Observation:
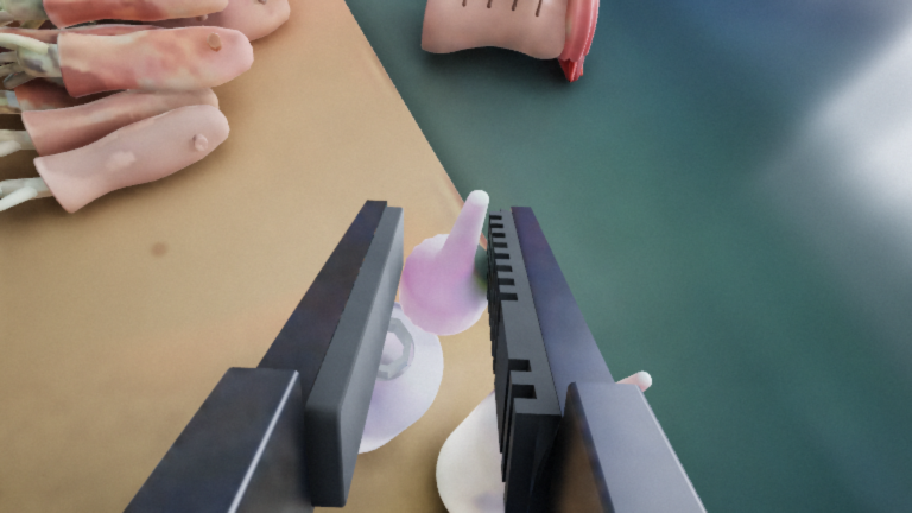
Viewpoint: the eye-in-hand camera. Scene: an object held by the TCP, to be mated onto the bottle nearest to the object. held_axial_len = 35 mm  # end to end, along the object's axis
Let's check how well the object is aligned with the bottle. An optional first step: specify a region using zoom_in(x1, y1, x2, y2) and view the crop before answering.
zoom_in(330, 140, 580, 390)
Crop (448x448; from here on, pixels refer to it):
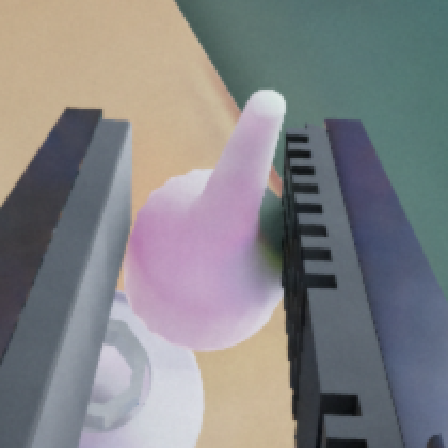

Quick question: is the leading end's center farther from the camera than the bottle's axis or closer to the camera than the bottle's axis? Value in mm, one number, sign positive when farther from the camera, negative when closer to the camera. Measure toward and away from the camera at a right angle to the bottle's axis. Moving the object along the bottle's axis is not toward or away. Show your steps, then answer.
Leading end at (200, 278), bottle at (94, 364)
Gap along the axis ≈ 17.7 mm
Pushed straight on, it lands at (182, 332)
Its miss has a component of 48.9 px farther from the camera
Scale that way ≈ 8.05 px/mm
Offset = 48.9 / 8.05 = 6.1 mm
So: +6.1

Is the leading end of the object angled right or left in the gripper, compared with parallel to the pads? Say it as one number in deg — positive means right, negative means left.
-8

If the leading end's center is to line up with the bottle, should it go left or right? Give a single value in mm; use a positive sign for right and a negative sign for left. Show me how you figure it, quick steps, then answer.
Leading end at (200, 278), bottle at (94, 364)
Gap along the axis ≈ 17.7 mm
Pushed straight on, it lands at (182, 332)
Its miss has a component of 79.5 px right
Scale that way ≈ 8.37 px/mm
Offset = 79.5 / 8.37 = 9.5 mm
So: -9.5
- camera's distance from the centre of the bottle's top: 11.9 cm
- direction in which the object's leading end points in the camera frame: [-0.16, 0.44, 0.88]
